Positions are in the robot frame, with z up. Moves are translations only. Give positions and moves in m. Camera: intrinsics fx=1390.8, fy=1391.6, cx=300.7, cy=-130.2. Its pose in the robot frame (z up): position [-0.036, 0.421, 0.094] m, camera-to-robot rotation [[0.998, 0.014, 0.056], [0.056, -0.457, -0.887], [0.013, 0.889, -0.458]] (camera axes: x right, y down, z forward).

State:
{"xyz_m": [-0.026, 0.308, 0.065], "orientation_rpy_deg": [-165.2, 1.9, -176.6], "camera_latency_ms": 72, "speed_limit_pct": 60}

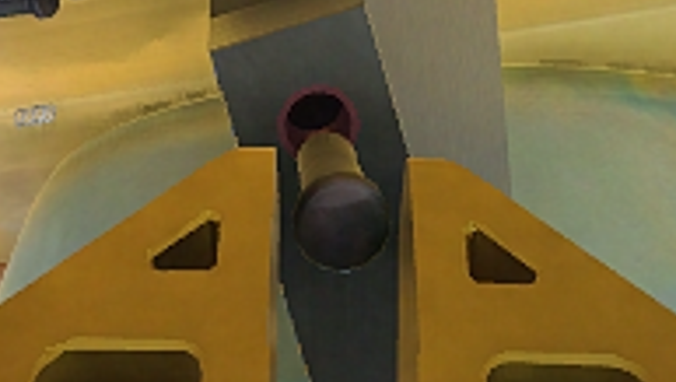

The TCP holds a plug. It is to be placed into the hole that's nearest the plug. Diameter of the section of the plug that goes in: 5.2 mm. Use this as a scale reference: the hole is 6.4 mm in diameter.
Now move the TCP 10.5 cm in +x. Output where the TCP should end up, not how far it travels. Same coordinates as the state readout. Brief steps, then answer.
Now at [-0.026, 0.308, 0.065]
Move by [0.105, 0.000, 0.000]
x: -0.026 + 0.105 = 0.079
y: 0.308 + 0.000 = 0.308
z: 0.065 + 0.000 = 0.065
=> [0.079, 0.308, 0.065]
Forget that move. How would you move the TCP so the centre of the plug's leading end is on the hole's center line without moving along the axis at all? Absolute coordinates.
[-0.026, 0.308, 0.065]
